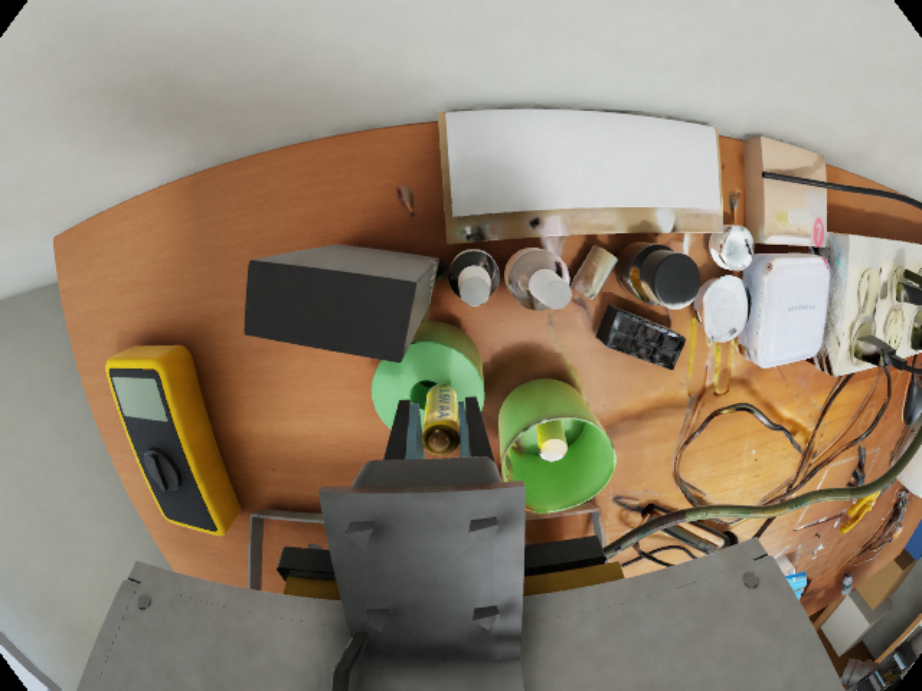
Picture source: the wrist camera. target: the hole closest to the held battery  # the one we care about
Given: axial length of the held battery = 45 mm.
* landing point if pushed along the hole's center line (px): (442, 394)
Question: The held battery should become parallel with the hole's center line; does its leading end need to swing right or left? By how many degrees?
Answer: right, 3°
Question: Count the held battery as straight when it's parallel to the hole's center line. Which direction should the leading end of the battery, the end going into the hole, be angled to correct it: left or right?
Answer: right
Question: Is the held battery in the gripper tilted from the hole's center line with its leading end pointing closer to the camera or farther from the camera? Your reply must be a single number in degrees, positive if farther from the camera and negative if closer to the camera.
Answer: 5
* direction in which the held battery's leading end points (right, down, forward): [-0.04, -0.24, 0.97]
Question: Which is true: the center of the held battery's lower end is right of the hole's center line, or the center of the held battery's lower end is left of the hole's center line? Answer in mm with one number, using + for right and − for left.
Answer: 7.1
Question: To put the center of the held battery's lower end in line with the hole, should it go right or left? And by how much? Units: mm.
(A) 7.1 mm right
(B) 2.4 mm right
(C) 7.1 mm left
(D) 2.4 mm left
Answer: C
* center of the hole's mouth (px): (427, 396)
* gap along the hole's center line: 3.8 mm
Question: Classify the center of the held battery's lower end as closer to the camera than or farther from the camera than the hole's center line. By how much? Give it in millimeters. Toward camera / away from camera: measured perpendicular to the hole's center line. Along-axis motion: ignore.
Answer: closer, 3.0 mm
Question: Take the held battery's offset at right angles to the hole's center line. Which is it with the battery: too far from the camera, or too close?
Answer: Too close to the camera, 3.0 mm.
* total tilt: 6°
